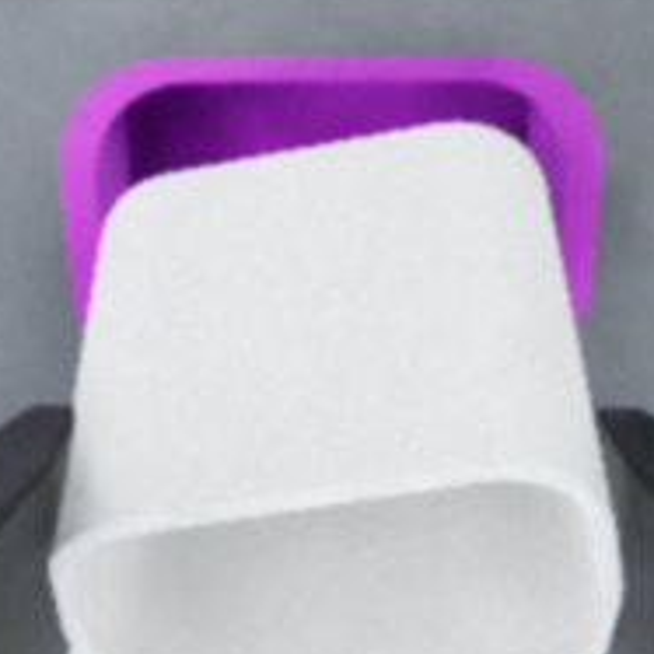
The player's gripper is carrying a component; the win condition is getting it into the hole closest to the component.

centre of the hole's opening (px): (330, 231)
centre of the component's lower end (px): (332, 257)
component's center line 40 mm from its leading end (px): (339, 591)
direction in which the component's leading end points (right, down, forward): [-0.02, -0.68, 0.73]
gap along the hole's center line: 6 mm
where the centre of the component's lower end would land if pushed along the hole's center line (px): (331, 233)
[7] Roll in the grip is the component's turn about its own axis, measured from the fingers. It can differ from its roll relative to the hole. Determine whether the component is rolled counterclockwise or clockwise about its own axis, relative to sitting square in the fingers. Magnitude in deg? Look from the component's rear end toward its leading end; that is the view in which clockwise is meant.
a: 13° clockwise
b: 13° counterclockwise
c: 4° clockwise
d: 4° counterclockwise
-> b
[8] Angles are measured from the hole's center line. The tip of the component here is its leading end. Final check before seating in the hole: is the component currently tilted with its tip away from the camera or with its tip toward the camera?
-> It is tilted with its tip 14° toward the camera.
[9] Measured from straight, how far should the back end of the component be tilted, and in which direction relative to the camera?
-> 14°, toward the camera
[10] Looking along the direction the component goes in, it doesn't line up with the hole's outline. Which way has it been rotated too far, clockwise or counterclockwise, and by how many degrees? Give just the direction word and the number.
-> counterclockwise 12
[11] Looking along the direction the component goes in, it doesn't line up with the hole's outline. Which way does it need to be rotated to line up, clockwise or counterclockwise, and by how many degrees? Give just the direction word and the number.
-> clockwise 12
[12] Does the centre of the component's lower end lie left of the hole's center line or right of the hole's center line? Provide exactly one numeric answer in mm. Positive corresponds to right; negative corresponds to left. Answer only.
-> 0
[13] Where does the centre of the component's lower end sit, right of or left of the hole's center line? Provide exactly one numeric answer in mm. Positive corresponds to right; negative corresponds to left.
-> 0
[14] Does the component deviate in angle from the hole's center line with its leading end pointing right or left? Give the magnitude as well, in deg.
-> right, 1°
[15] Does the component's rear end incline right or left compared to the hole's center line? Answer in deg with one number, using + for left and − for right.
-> 1
